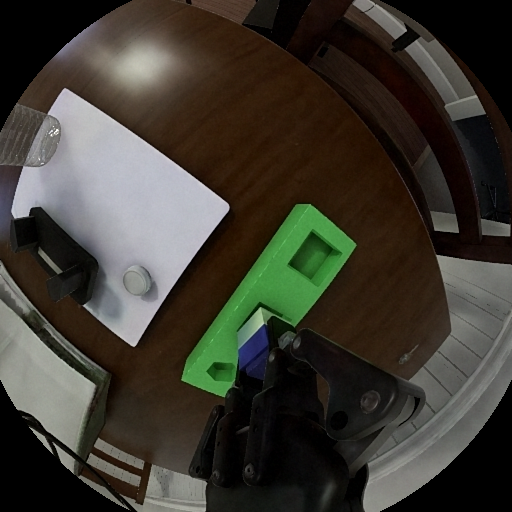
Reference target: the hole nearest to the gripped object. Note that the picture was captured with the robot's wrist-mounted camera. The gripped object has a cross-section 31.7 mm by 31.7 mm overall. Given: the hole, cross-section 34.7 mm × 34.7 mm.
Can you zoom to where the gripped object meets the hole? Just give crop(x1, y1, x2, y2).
crop(190, 270, 290, 370)
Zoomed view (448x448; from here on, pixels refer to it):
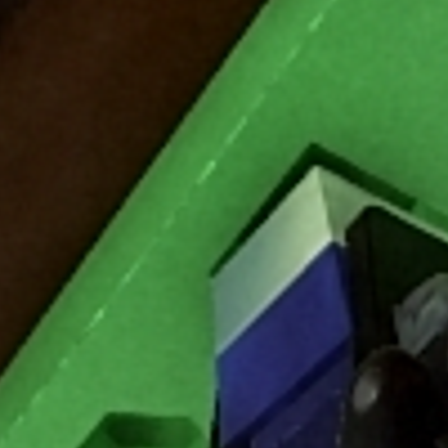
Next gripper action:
Swing the gripped object's back end 7 degrees nearer to the camera, pivoting on its leading end. Shift the gripped object 2.2 mm further from the camera. Then push it straight in.
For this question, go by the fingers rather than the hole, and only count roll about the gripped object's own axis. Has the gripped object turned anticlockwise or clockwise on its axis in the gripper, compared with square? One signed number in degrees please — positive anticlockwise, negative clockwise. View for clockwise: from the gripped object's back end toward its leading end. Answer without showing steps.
-2
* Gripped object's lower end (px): (332, 258)
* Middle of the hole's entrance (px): (333, 250)
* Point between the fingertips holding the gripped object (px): (340, 308)
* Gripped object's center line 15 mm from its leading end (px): (343, 315)
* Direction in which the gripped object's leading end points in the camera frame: [-0.10, -0.36, 0.93]
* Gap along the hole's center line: 5.4 mm
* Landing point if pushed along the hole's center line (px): (328, 242)
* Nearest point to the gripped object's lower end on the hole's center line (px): (337, 267)
